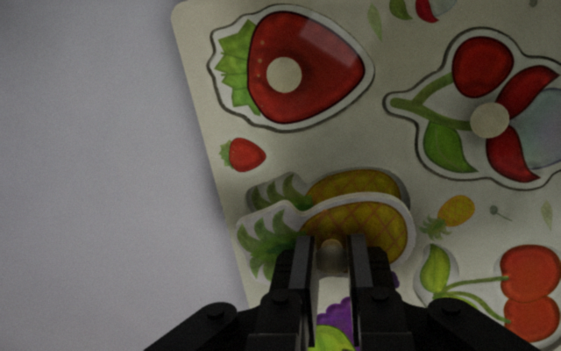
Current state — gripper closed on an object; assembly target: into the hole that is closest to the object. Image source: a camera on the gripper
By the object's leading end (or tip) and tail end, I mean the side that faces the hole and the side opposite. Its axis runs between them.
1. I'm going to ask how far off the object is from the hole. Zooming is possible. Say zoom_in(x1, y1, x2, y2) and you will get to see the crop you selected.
zoom_in(240, 31, 560, 351)
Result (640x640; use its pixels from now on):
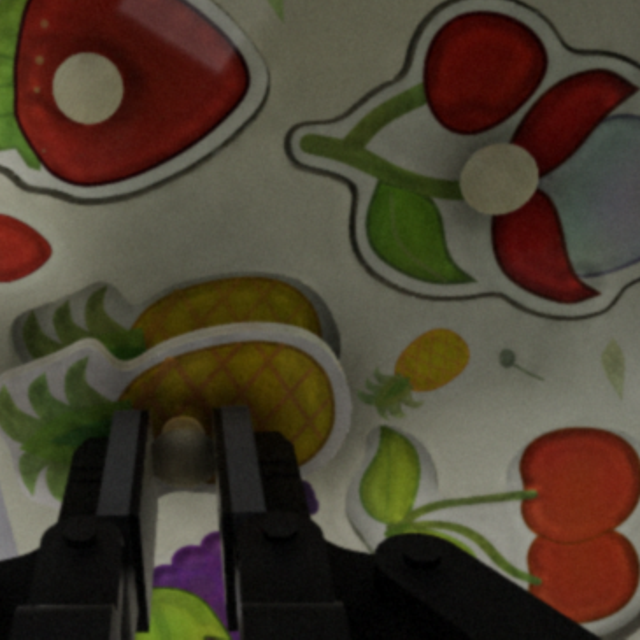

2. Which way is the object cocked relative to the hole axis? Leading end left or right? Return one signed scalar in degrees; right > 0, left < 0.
-5.0

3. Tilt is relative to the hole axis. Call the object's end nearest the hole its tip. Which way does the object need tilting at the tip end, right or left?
Right

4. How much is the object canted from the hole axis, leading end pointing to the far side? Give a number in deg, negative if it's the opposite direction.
-4.8

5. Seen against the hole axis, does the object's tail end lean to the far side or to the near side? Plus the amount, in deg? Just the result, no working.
far side, 4.8°
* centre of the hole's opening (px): (173, 364)
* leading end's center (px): (169, 411)
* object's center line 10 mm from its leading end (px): (169, 442)
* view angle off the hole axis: 26.9°
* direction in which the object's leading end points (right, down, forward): [0.09, -0.46, 0.88]
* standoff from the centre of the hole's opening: 20.4 mm
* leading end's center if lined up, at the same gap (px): (165, 411)
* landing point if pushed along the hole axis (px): (177, 364)
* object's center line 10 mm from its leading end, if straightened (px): (165, 438)
